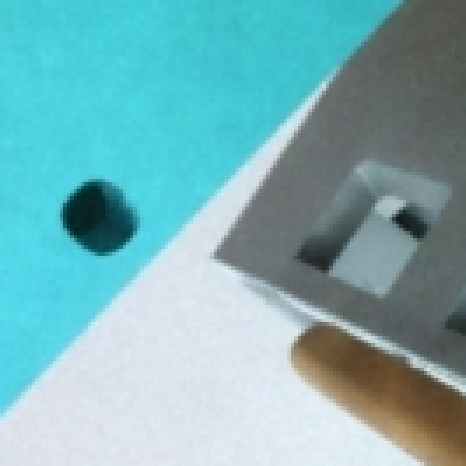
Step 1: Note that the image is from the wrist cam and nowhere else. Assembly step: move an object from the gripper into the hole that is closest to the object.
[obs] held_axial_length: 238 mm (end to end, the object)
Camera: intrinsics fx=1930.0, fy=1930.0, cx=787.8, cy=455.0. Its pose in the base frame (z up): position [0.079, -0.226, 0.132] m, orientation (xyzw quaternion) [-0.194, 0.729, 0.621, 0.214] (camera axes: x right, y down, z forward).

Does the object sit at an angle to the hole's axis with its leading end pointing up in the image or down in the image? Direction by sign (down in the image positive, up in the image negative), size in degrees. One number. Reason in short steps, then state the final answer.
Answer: Leading end at (321, 354)
30 mm back along its center line: (423, 417)
If it were straight, that would be at (427, 410)
The difference has a component of 6.1 px down in the image
At about 10.6 px/mm, that's 6.1 / 10.6 = 0.6 mm
Its tail end leans asin(0.6 / 30) = 1° that way, so its leading end points up in the image
=> -1

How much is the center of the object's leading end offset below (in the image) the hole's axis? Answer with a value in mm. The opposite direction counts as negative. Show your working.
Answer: Leading end at (321, 354), hole at (100, 217)
Gap along the axis ≈ 89.2 mm
Pushed straight in, it lands at (118, 248)
Its miss has a component of 31.8 px down in the image
Scale that way ≈ 7.03 px/mm
Offset = 31.8 / 7.03 = 4.5 mm
=> 4.5

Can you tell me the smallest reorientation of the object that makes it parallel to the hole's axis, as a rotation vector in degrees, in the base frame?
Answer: [1, -1, 0]

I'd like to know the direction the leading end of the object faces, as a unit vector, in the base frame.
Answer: [0.61, 0.79, -0.02]

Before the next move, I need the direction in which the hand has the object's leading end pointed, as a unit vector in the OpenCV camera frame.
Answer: [-0.51, -0.23, 0.83]
